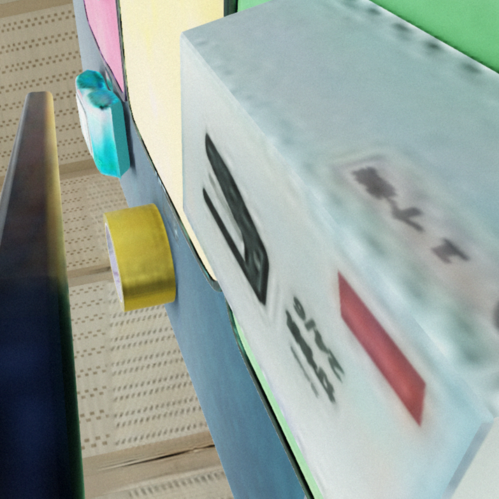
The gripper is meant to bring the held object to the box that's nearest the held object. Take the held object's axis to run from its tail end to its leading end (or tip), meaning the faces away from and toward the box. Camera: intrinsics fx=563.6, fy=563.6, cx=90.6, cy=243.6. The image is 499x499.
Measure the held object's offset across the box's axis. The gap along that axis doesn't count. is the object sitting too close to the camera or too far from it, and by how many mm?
too far from the camera, 6.8 mm
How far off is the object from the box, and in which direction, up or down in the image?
2.0 mm down
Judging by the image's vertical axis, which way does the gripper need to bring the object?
Up
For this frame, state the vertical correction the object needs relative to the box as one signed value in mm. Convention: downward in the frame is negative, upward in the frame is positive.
+2.0 mm
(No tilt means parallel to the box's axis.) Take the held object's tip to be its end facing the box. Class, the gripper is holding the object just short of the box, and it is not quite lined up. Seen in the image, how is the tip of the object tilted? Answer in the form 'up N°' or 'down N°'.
down 7°
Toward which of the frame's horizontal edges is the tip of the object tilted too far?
Toward the bottom edge
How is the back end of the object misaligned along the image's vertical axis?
Tilted up
